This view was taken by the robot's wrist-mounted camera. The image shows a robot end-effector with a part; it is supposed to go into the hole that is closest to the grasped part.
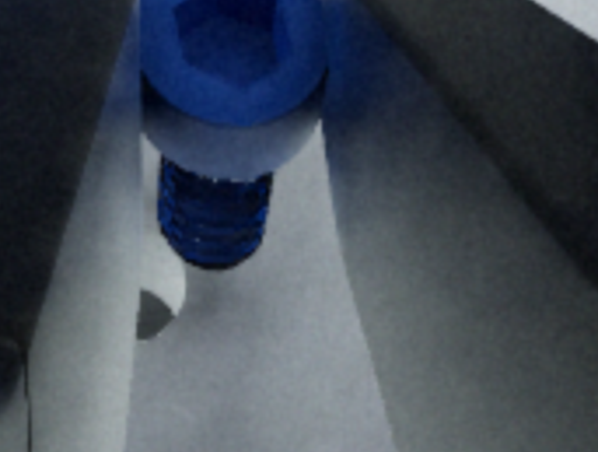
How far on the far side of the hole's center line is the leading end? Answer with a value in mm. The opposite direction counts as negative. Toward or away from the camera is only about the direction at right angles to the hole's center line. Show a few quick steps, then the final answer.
Leading end at (211, 216), hole at (125, 280)
Gap along the axis ≈ 8.0 mm
Pushed straight in, it lands at (208, 257)
Its miss has a component of 27.4 px farther from the camera
Scale that way ≈ 13.12 px/mm
Offset = 27.4 / 13.12 = 2.1 mm
=> 2.1

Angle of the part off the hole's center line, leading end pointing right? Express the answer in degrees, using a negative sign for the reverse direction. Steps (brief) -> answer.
Leading end at (211, 216)
20 mm back along its center line: (225, 89)
If it were straight, that would be at (220, 93)
The difference has a component of 4.1 px right
At about 15.73 px/mm, that's 4.1 / 15.73 = 0.3 mm
Its upper end leans asin(0.3 / 20) = 1° that way, so its leading end points left
=> -1

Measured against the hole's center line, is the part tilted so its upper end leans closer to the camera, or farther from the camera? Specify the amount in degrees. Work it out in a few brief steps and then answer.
If it were straight, the part would be seen about 22° from end-on
It's seen about 23° from end-on
Its upper end leans 23 - 22 = 1° farther from the camera, so its leading end points closer to the camera
=> Farther, 1 degree

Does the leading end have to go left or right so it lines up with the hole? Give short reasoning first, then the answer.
Leading end at (211, 216), hole at (125, 280)
Gap along the axis ≈ 8.0 mm
Pushed straight in, it lands at (208, 257)
Its miss has a component of 82.5 px right
Scale that way ≈ 13.16 px/mm
Offset = 82.5 / 13.16 = 6.3 mm
=> Left
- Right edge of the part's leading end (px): (266, 219)
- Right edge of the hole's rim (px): (185, 283)
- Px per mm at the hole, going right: 13.2
